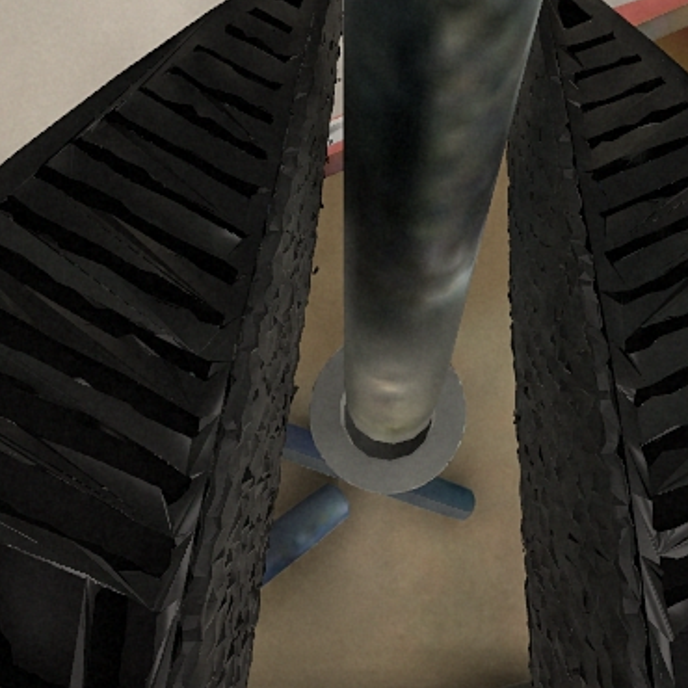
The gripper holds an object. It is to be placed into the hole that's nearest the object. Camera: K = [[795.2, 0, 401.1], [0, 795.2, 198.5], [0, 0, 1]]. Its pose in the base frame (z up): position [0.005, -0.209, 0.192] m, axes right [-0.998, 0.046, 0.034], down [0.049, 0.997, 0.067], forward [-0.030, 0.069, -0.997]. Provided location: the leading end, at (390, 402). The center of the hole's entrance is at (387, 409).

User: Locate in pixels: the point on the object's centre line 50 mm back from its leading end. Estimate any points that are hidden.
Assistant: (413, 216)
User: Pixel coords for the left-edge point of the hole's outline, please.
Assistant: (339, 409)
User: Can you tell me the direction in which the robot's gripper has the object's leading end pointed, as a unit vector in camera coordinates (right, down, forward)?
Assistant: [-0.06, 0.59, 0.81]
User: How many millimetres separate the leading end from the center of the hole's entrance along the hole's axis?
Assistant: Unclear when looking along the axis: roughly 4 to 18 mm. A look from the side would help.
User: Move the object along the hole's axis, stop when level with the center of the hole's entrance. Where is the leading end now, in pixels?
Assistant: (390, 407)
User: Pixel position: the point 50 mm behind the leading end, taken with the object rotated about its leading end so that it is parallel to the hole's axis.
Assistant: (390, 361)
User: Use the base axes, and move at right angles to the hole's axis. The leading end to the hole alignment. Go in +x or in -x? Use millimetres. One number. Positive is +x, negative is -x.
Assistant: 0.5
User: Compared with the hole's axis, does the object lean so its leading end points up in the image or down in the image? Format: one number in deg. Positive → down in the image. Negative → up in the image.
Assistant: 17
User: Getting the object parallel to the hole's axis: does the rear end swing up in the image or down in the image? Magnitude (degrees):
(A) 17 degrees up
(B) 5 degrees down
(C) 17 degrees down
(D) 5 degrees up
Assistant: C
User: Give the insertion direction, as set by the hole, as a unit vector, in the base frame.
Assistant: [0.00, 0.38, -0.92]
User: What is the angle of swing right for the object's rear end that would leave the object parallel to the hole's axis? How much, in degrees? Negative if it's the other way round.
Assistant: -3
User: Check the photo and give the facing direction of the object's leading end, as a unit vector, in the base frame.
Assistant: [0.06, 0.64, -0.77]
